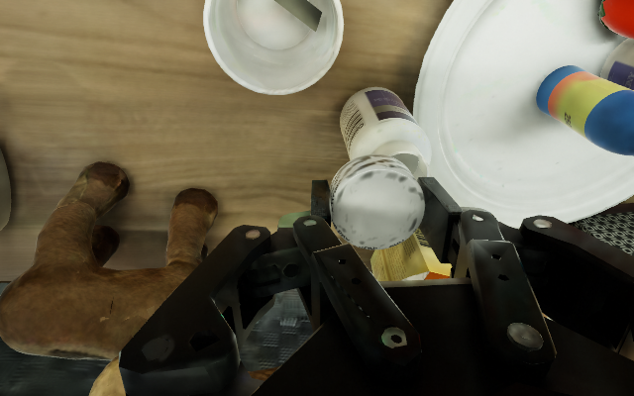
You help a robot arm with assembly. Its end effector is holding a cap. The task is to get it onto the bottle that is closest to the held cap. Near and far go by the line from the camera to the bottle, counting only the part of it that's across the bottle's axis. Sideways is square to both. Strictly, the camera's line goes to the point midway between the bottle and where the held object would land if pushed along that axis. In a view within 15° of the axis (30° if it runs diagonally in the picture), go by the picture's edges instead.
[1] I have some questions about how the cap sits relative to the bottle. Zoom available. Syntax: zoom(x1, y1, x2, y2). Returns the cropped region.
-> zoom(230, 100, 480, 350)
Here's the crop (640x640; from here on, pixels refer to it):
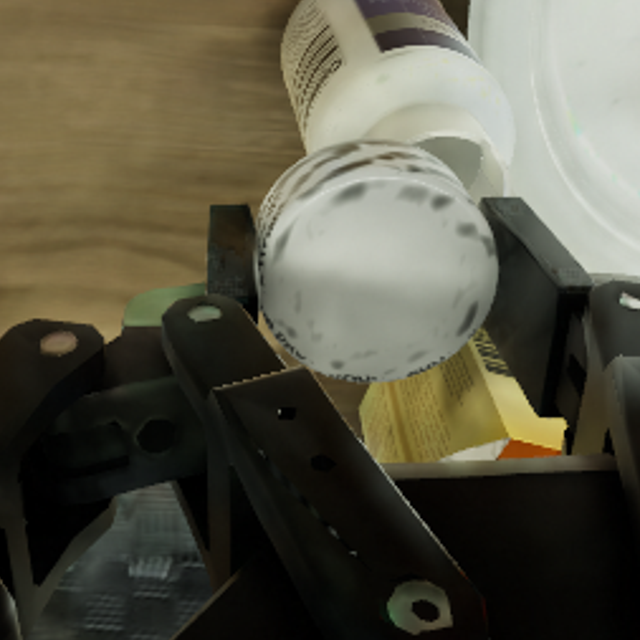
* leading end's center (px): (362, 238)
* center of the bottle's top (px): (436, 198)
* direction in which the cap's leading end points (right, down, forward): [-0.02, -0.43, 0.90]
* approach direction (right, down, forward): [-0.06, -0.55, 0.83]
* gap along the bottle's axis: 27 mm
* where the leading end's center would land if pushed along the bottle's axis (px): (337, 164)
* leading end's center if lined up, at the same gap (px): (473, 274)
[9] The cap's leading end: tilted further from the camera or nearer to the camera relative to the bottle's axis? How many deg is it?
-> further, 9°
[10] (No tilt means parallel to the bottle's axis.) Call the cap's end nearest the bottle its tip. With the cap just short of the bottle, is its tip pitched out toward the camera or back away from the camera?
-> Back away from the camera
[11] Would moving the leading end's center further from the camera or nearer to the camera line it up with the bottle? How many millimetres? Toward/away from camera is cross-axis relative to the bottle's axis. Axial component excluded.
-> further, 17 mm
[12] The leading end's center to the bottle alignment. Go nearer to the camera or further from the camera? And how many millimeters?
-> further, 17 mm
